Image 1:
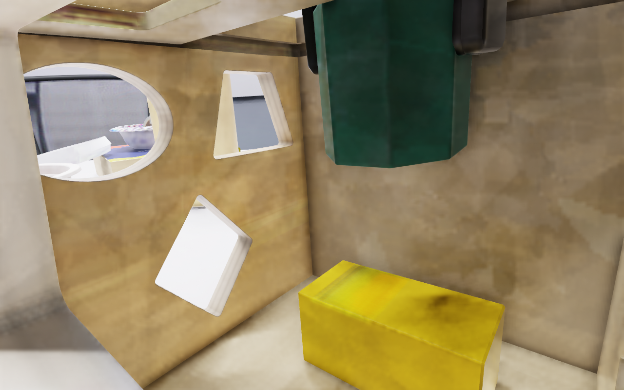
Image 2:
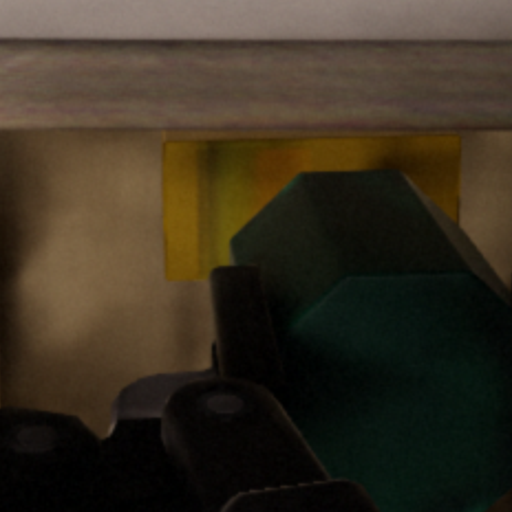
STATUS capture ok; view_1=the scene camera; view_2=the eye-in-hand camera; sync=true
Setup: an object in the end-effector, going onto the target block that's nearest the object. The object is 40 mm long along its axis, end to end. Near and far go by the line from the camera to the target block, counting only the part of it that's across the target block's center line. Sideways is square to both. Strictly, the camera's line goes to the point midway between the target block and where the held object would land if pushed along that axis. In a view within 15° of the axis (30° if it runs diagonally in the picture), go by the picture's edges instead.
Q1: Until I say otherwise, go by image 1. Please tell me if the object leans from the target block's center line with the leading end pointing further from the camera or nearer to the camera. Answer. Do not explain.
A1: Further
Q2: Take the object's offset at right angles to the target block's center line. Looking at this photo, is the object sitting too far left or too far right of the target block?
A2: It's sitting too far left.
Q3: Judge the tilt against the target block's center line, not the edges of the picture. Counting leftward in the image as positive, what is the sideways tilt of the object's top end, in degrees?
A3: 2°
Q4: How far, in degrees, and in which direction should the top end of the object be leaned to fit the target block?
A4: 2° to the right
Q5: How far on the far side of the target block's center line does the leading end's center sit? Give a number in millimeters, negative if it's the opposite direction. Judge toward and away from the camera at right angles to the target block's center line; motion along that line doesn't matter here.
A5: +2.1
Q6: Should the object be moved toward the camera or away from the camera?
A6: toward the camera
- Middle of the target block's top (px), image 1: (394, 297)
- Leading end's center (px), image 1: (392, 150)
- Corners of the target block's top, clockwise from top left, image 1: (296, 291), (342, 258), (506, 304), (484, 363)
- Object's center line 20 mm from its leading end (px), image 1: (389, 78)
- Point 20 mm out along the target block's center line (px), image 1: (395, 240)
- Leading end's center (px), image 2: (346, 280)
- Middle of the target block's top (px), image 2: (312, 209)
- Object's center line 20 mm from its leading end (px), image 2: (369, 337)
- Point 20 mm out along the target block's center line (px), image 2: (328, 238)
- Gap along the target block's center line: 47.5 mm
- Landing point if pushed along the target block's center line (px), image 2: (304, 201)
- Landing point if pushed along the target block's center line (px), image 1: (392, 293)
